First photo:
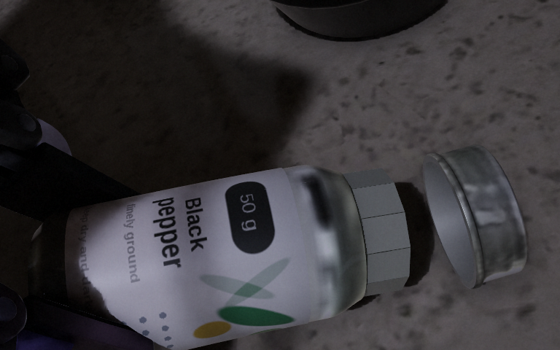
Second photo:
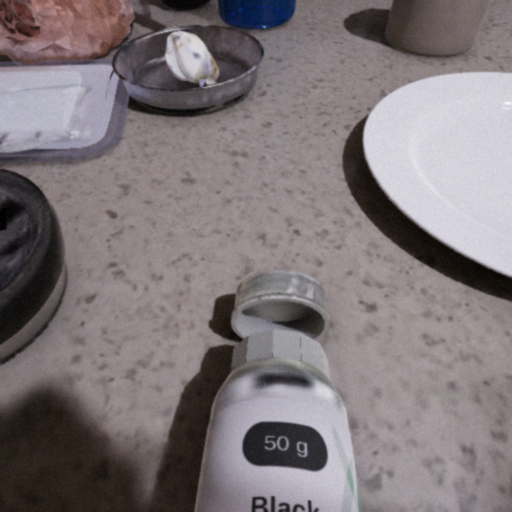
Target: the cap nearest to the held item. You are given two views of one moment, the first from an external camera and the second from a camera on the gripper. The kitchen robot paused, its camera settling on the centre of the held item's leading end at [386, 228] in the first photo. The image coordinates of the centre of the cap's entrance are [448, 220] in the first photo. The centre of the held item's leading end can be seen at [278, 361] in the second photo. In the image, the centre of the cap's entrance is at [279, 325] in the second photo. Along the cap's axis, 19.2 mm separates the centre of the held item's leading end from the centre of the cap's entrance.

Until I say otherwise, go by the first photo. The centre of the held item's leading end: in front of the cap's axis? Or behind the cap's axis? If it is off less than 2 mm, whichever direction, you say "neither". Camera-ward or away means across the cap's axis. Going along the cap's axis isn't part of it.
In front
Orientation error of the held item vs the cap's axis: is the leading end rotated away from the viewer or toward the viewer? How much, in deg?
10° away
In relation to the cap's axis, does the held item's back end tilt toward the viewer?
Yes
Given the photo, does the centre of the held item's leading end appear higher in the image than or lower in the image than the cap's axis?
Higher
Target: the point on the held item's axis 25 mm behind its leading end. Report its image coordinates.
[305, 241]
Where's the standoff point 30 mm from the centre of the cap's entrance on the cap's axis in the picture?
[353, 248]
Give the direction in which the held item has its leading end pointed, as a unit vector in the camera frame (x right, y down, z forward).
[0.98, -0.14, 0.14]
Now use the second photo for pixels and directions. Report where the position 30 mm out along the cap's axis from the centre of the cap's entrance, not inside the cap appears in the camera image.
[280, 394]
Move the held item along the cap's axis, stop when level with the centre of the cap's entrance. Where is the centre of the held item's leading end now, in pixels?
[278, 318]
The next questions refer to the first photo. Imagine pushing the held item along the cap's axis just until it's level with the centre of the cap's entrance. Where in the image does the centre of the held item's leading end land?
[448, 210]
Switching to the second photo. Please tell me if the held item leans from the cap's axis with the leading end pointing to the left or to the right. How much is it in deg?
0°
